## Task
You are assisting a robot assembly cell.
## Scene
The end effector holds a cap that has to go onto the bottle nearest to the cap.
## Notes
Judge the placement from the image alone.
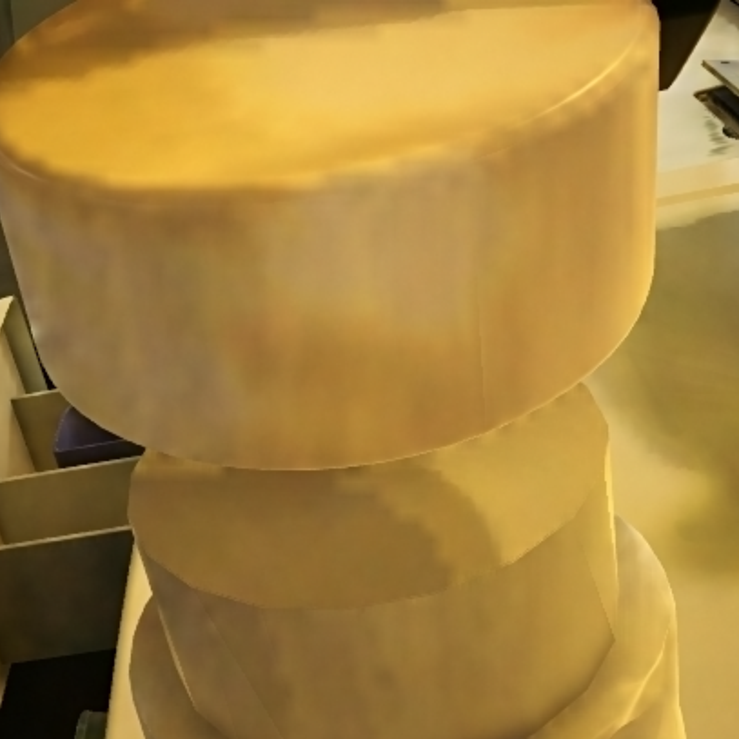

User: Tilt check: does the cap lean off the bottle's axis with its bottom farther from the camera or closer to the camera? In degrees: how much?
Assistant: Farther, 7°

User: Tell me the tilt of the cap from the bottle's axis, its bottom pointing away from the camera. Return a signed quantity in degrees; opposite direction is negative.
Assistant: 7

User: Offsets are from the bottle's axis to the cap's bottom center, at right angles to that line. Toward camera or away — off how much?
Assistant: 4.7 mm toward the camera.

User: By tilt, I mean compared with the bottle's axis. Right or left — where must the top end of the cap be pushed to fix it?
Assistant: It must be pushed to the left.

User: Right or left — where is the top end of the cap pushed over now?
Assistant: It is pushed over to the right.

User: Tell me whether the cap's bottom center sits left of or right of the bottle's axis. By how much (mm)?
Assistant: Right, 0.7 mm
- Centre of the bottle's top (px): [358, 448]
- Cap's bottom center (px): [334, 280]
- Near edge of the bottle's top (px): [387, 605]
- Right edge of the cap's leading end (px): [639, 231]
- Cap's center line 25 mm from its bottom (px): [302, 45]
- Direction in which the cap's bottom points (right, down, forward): [0.17, 0.77, 0.62]
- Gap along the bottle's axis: 23.8 mm
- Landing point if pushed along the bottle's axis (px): [369, 470]
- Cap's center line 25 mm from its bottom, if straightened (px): [289, 37]
